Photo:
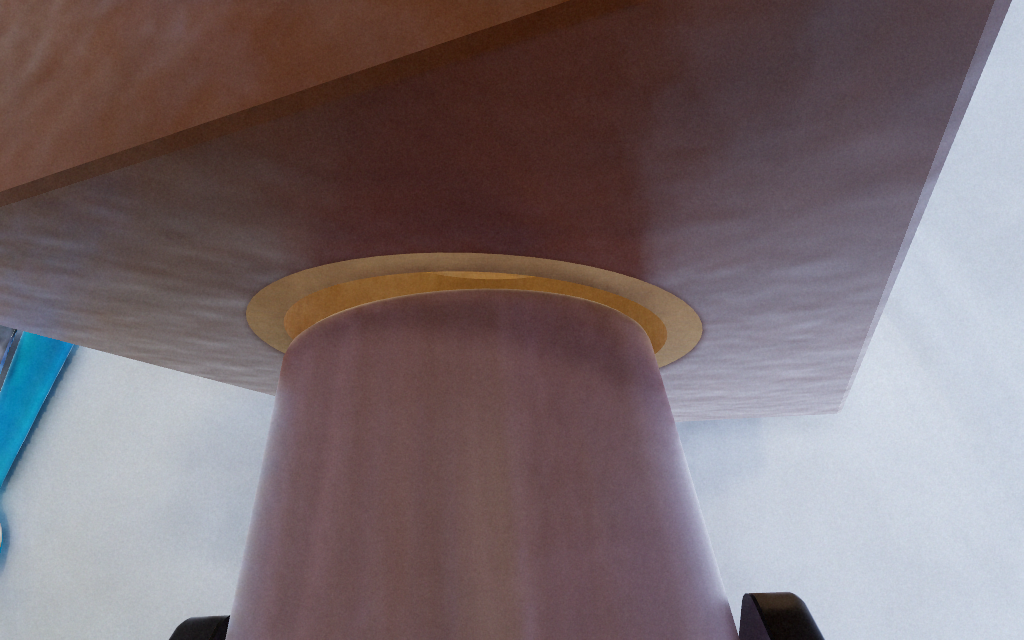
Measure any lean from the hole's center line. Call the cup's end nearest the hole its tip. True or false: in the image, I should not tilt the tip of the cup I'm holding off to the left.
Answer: True
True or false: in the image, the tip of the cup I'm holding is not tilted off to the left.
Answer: False
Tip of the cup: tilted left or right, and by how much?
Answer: Left by 4°
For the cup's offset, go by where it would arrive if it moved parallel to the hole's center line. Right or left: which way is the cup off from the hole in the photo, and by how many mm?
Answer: Left, 1.2 mm
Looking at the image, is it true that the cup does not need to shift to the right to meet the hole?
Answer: No
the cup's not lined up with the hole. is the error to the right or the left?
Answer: to the left
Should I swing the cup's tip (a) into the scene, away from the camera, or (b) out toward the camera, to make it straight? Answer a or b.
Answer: b
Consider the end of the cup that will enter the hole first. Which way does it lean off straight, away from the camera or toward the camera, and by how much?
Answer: Away from the camera, 2°
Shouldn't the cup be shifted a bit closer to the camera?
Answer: No
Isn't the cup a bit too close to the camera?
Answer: Yes
